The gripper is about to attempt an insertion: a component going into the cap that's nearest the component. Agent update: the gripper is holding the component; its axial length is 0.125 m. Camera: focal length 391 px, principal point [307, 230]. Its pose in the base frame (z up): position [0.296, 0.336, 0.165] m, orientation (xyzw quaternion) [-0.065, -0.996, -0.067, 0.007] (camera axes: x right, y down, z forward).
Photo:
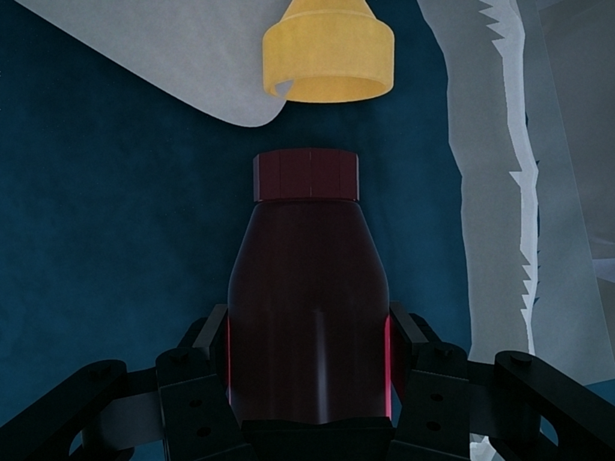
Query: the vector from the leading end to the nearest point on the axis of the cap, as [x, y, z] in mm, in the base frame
[-7.3, 0.9, 4.4]
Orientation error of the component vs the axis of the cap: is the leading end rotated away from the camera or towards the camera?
away
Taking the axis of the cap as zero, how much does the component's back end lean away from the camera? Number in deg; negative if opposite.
-7
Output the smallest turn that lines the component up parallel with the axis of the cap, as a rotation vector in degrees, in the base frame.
[-7, 1, 0]
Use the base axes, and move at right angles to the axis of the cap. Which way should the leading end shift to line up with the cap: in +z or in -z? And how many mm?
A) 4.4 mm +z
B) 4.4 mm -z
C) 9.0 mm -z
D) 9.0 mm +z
A
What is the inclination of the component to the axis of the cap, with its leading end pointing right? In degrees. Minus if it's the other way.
-1
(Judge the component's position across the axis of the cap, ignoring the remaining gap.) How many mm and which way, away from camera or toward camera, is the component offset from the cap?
4.0 mm away from the camera.
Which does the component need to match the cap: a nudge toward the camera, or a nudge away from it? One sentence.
It needs a nudge toward the camera.
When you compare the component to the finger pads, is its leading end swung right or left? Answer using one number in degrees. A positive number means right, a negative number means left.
0
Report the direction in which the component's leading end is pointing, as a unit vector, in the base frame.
[-0.12, -0.98, -0.13]
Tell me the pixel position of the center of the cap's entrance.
[327, 90]
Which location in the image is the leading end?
[306, 158]
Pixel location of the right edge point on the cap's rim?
[385, 90]
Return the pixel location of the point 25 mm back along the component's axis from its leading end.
[307, 229]
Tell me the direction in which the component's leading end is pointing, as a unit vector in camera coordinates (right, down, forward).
[-0.02, -1.00, 0.00]
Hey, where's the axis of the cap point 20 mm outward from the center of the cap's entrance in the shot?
[327, 151]
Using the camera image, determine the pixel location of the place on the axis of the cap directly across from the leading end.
[327, 157]
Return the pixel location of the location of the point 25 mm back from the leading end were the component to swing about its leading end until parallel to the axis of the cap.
[306, 228]
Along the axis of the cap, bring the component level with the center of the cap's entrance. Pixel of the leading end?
[305, 93]
